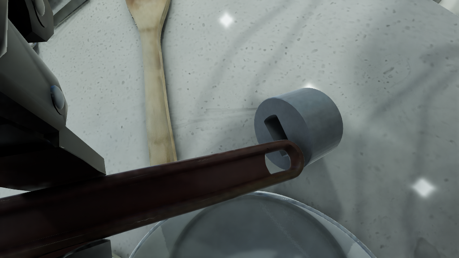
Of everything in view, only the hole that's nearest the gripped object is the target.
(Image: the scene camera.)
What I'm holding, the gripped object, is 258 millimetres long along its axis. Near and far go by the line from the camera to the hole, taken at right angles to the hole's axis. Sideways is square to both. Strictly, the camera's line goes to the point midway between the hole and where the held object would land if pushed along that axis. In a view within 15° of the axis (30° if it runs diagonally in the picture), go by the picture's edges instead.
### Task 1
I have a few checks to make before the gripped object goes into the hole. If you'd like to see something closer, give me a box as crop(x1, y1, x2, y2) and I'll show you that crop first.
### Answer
crop(170, 38, 390, 258)
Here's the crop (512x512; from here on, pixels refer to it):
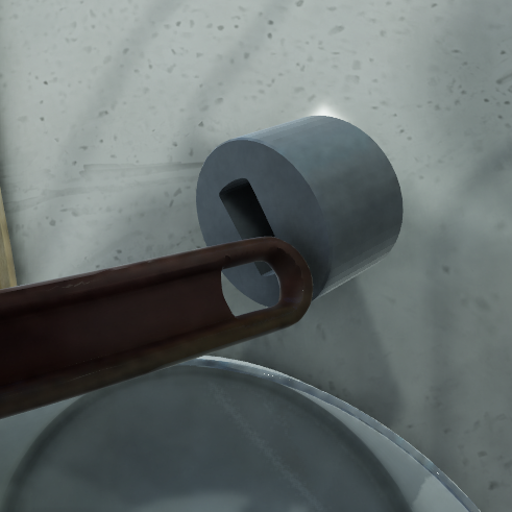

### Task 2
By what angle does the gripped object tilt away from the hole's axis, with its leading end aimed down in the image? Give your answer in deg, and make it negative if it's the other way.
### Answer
+10

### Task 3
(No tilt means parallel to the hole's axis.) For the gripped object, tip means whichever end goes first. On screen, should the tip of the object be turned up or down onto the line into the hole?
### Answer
up

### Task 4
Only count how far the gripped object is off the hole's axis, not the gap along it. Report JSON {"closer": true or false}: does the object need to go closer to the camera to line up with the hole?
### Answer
{"closer": false}

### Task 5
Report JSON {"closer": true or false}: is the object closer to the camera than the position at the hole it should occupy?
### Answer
{"closer": true}

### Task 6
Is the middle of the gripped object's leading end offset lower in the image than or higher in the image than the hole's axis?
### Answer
lower

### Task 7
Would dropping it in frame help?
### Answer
No
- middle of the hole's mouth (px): (253, 226)
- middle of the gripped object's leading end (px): (303, 273)
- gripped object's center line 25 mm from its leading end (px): (213, 295)
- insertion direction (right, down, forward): [0.82, -0.29, 0.48]
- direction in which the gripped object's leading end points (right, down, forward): [0.89, -0.13, 0.44]
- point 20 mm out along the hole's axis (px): (193, 252)
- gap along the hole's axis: 3.1 mm
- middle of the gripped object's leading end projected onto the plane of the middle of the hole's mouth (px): (312, 268)
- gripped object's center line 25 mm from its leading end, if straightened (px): (222, 316)
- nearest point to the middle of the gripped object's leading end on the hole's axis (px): (244, 230)
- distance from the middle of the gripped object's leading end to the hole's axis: 19.0 mm
